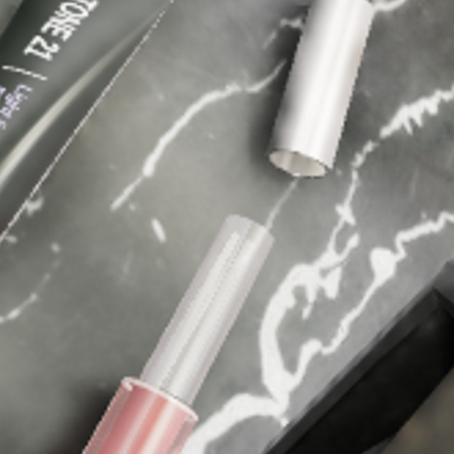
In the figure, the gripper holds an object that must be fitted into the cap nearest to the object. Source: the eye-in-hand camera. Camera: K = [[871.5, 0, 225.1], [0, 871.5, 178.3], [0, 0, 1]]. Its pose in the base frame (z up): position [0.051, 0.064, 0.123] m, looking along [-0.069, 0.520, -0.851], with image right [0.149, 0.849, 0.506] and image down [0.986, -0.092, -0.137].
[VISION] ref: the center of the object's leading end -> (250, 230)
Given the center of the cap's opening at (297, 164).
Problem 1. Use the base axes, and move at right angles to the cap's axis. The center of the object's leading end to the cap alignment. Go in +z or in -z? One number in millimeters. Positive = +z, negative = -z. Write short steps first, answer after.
Move right ≈ 5.5 mm, along [0.42, 0.76, 0.50]
Move away from the camera ≈ 6.0 mm, along [0.24, 0.43, -0.87]
z: 5.5 × 0.5 + 6.0 × -0.87 = -2.5 mm
=> -2.5
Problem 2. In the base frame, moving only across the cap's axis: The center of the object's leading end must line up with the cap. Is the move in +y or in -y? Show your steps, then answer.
Move right ≈ 5.5 mm, along [0.42, 0.76, 0.50]
Move away from the camera ≈ 6.0 mm, along [0.24, 0.43, -0.87]
y: 5.5 × 0.76 + 6.0 × 0.43 = 6.8 mm
=> +y
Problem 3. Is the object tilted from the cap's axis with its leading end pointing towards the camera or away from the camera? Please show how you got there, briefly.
If it were straight, the object would be seen about 75° from end-on
It's seen about 69° from end-on
Its rear end leans 75 - 69 = 6° towards the camera, so its leading end points away from the camera
=> Away
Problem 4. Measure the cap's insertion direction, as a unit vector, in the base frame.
[-0.87, 0.49, 0.00]
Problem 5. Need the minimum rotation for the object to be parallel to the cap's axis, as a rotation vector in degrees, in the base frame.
[0, 0, 12]
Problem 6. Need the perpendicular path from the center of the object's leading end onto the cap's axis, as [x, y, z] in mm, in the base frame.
[3.8, 6.7, -2.5]
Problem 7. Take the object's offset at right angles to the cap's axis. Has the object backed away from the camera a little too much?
No
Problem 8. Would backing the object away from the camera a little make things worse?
No
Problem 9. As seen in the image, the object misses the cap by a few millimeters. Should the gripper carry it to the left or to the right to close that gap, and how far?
To the right, 5.5 mm
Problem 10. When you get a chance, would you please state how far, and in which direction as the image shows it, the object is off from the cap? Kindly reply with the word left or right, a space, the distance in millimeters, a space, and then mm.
left 5.5 mm
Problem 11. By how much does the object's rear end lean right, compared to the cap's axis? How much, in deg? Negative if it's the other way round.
-11
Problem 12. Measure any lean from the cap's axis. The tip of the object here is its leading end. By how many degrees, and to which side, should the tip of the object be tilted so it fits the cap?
11° to the left
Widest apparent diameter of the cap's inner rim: 56 px
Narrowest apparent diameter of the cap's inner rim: 20 px
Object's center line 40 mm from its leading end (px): (151, 414)
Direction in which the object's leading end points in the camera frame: [0.45, -0.80, 0.40]
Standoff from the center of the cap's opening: 18.3 mm
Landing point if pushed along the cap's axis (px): (274, 147)
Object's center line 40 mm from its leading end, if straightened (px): (189, 433)
